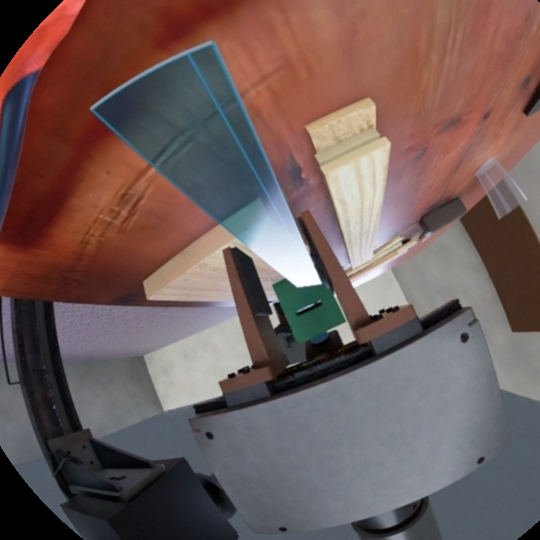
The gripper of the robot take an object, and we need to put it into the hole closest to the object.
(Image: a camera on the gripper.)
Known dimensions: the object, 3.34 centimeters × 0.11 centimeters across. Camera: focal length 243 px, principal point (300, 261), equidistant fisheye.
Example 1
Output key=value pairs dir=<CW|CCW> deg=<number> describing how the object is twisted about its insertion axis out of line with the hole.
dir=CW deg=18
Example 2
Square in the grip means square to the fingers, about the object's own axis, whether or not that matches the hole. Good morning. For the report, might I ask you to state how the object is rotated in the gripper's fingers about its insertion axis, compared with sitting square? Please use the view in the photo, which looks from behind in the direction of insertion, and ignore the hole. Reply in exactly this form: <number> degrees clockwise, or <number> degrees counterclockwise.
16 degrees clockwise
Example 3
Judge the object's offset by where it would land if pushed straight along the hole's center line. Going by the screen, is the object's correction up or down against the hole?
The correction is down on the screen.
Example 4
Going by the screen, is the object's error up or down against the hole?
The error is up on the screen.
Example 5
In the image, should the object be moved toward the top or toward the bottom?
Bottom
